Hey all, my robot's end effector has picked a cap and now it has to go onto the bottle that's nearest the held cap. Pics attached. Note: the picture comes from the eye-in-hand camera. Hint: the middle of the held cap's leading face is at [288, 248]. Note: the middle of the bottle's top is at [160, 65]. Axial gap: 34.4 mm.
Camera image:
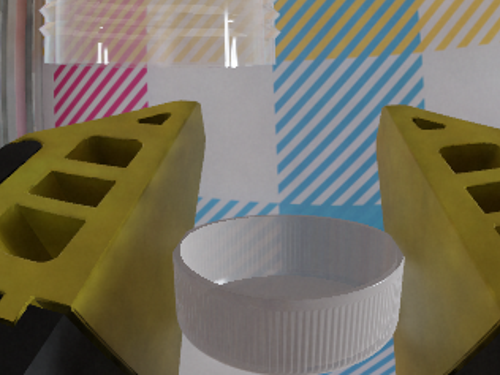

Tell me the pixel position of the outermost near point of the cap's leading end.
[309, 300]
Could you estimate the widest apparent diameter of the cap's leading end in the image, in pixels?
231 px
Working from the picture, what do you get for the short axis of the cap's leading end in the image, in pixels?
86 px
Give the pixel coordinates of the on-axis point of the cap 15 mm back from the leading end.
[287, 316]
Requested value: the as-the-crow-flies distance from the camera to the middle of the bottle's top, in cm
7.5 cm
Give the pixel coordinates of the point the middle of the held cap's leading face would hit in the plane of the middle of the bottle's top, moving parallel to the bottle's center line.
[278, 62]
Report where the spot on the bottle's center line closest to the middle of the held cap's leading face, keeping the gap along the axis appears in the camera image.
[174, 271]
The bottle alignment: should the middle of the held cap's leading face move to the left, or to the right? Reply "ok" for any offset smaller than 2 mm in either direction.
left
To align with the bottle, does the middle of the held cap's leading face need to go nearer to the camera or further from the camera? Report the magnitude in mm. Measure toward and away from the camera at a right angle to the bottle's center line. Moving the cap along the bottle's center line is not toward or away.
nearer, 8 mm
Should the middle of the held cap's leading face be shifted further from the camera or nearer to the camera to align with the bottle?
nearer
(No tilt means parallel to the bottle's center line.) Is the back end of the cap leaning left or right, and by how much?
Left, 4°
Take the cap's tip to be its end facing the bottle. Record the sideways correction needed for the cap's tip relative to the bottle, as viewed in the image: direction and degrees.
Left, 4°
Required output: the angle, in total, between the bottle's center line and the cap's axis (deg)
4°
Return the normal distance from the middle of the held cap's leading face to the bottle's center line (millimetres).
21 mm
